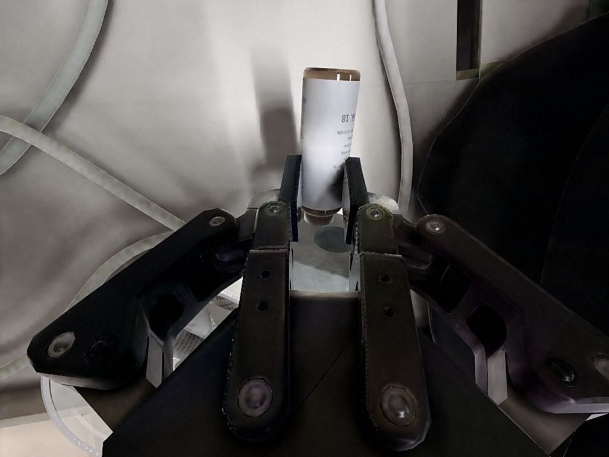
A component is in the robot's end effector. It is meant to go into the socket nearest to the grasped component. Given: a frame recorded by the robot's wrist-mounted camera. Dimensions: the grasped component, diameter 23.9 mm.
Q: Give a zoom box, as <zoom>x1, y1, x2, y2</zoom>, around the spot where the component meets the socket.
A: <zoom>170, 0, 490, 320</zoom>
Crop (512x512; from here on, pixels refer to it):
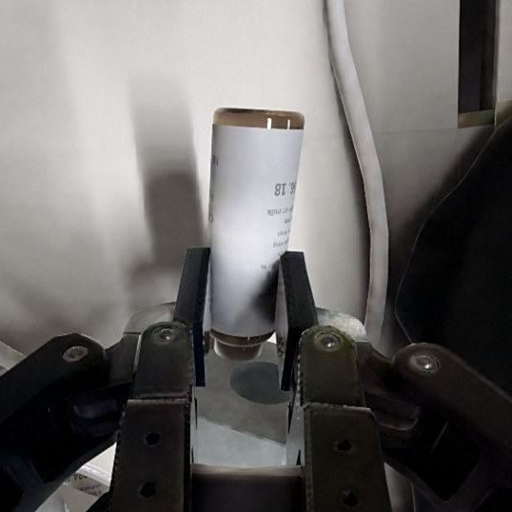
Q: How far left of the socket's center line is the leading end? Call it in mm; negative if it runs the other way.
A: 10.3
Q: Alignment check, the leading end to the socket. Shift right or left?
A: right
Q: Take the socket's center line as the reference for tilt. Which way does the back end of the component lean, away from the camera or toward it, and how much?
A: Away from the camera, 4 degrees.
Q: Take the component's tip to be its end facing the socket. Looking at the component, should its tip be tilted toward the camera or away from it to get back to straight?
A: away
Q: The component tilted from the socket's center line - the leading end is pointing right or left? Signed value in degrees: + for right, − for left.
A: 1
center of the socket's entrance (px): (264, 381)
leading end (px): (237, 349)
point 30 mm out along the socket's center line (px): (275, 304)
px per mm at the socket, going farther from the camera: 1.7
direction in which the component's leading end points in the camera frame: [-0.05, 0.86, 0.51]
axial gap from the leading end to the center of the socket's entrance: 11.8 mm
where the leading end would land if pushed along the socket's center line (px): (235, 377)
